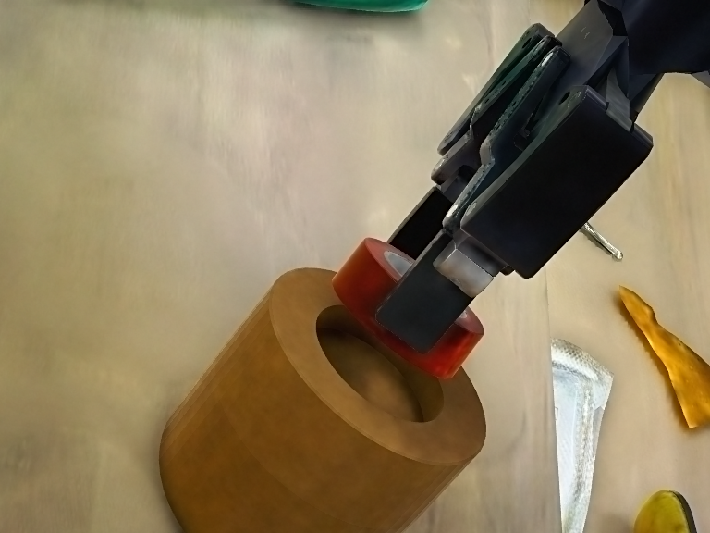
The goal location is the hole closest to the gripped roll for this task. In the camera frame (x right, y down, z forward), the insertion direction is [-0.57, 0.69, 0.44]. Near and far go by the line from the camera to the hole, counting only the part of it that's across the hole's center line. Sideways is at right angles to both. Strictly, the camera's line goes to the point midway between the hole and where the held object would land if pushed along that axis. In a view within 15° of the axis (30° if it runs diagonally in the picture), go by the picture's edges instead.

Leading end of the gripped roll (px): [391, 328]
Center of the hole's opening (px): [380, 362]
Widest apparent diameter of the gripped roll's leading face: 155 px
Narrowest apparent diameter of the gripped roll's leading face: 33 px
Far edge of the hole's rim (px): [404, 334]
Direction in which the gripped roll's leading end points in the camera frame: [-0.62, 0.76, 0.20]
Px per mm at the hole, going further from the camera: 1.4
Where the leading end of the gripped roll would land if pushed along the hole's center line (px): [374, 348]
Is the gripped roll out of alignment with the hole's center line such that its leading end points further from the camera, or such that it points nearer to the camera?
Nearer
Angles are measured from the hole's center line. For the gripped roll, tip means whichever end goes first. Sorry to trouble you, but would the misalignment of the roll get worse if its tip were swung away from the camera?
No
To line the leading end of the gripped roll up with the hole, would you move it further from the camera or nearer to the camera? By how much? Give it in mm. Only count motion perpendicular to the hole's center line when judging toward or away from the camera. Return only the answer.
Nearer, 4.4 mm
